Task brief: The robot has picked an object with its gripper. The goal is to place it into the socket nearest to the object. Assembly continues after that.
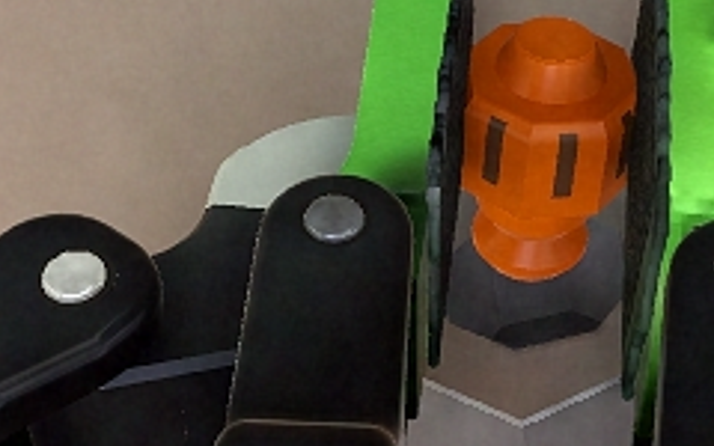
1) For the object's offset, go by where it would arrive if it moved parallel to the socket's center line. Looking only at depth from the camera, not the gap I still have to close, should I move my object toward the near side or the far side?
Toward the far side.
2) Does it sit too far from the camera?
No.
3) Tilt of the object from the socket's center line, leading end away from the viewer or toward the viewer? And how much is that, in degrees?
away, 2.7°
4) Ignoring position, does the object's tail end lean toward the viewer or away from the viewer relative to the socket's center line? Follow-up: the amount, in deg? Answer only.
toward, 2.7°
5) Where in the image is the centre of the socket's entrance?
(536, 274)
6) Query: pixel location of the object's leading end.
(527, 251)
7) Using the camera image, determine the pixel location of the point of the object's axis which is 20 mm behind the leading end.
(545, 114)
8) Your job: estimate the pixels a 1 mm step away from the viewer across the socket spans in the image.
5.8
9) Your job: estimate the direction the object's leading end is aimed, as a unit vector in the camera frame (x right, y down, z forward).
[-0.10, 0.80, 0.59]
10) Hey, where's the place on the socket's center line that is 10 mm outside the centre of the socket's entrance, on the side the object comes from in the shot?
(525, 210)
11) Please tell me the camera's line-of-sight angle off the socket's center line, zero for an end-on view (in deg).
47.2°
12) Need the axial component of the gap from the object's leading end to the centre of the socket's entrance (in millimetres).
7 mm
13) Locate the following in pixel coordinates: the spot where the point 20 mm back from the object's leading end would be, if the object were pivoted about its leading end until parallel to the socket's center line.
(503, 112)
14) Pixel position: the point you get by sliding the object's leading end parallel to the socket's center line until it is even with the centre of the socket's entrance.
(534, 293)
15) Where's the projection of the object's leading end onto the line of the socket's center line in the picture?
(529, 232)
